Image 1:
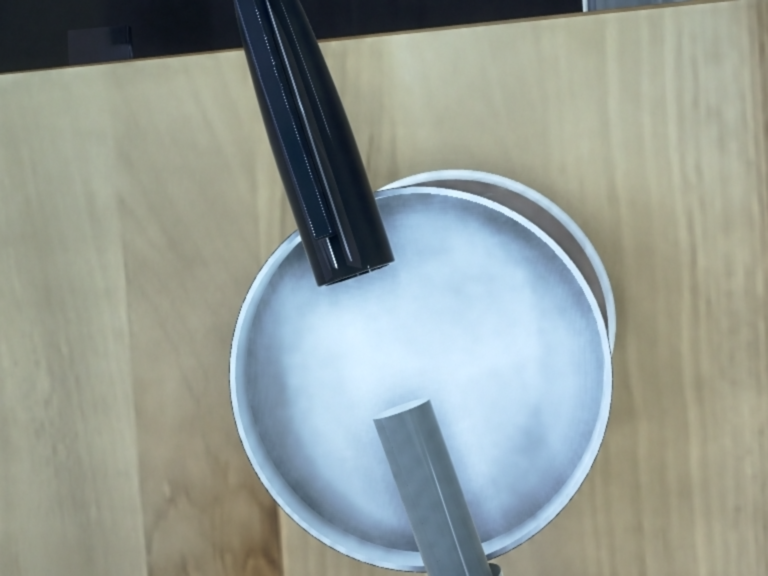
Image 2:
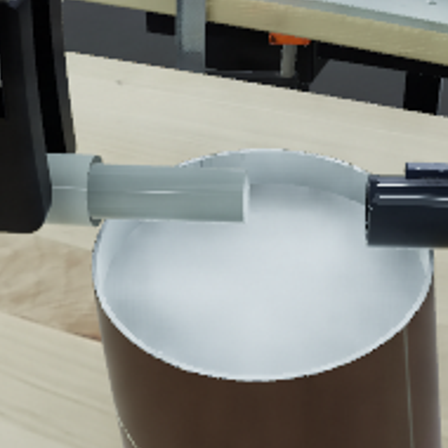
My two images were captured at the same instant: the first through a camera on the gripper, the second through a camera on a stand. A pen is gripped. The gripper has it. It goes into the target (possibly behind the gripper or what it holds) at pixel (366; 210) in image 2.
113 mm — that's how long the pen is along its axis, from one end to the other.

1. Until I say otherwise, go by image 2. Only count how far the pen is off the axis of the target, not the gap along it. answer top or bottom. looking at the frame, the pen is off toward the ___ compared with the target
top
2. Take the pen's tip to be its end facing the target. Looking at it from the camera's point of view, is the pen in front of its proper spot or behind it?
front
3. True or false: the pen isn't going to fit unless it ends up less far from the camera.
False
